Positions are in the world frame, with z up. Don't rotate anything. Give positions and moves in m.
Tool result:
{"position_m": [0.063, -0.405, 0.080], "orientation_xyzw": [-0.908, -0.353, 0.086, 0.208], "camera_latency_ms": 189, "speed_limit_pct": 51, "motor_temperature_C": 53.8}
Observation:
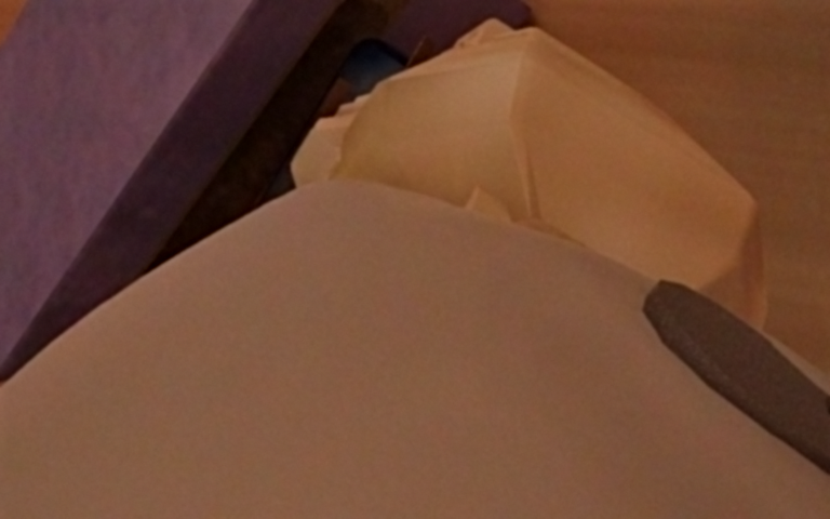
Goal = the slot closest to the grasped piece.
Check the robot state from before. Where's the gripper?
[0.063, -0.405, 0.080]
